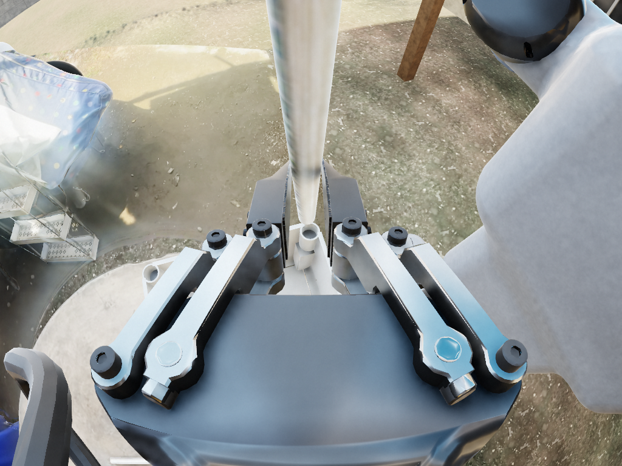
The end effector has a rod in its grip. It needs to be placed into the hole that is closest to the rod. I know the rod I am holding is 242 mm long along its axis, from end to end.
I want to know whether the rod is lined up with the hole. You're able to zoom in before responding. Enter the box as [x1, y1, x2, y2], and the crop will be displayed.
[260, 170, 360, 270]
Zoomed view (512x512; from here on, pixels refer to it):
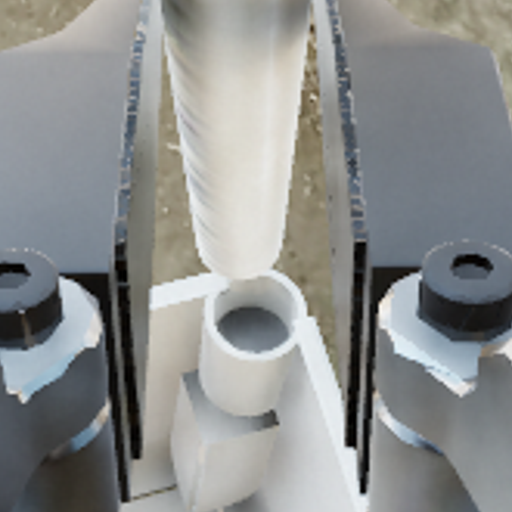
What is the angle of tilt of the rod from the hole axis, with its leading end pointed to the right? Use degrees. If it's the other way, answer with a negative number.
+1
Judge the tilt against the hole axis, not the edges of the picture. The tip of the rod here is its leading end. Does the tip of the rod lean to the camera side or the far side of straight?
It leans to the far side, by 14°.
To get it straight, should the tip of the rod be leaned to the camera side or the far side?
Lean it 14° to the camera side.
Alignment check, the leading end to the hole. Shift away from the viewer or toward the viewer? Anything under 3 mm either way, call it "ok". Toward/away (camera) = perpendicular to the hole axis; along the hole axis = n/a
toward
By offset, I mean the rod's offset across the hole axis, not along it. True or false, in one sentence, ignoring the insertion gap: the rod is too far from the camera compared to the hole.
True, it is too far from the camera.
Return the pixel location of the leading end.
(239, 238)
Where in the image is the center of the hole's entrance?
(255, 313)
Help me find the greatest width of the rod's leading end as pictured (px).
86
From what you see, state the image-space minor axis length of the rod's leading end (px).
84
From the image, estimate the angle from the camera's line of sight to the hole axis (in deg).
23
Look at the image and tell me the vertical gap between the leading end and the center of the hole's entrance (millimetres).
20.8
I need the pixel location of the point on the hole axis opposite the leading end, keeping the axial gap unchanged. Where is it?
(263, 265)
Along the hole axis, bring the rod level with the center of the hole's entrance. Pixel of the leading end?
(233, 287)
